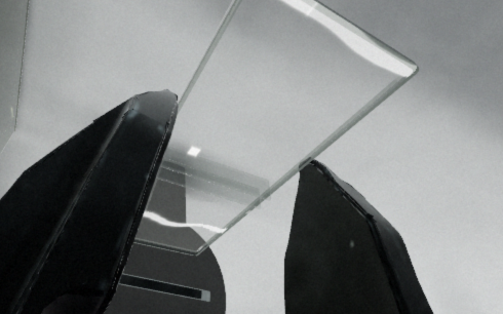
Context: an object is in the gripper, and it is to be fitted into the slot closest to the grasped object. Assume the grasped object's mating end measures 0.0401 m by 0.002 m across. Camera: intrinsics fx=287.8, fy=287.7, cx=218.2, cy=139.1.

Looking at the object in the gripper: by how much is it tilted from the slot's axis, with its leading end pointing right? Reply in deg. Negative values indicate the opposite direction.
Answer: 1.5
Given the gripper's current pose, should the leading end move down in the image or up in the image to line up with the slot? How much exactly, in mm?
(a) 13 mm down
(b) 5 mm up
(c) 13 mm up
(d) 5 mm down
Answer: a
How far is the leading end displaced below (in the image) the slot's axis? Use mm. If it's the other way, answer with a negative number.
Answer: -13
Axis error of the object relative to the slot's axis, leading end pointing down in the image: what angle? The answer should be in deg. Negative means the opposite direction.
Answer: -2.9
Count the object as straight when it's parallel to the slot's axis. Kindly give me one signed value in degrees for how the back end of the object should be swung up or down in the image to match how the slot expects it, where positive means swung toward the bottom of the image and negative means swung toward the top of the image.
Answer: -2.9°
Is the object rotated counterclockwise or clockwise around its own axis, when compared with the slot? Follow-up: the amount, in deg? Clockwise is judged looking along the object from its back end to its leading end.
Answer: 1.0° counterclockwise
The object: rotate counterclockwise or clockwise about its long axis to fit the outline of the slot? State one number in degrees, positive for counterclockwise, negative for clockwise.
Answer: -1.0
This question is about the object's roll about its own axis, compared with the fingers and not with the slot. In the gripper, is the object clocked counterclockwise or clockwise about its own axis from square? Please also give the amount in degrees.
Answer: 7.6° counterclockwise
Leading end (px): (153, 245)
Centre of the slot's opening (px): (156, 285)
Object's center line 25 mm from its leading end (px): (175, 219)
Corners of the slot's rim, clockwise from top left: (107, 271), (201, 290), (201, 299), (105, 280)
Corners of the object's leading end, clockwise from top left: (107, 232), (196, 252), (195, 256), (106, 237)
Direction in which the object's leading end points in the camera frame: [-0.47, 0.61, 0.64]
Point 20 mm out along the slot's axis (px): (176, 268)
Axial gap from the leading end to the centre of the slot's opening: 8 mm
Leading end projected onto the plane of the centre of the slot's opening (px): (147, 252)
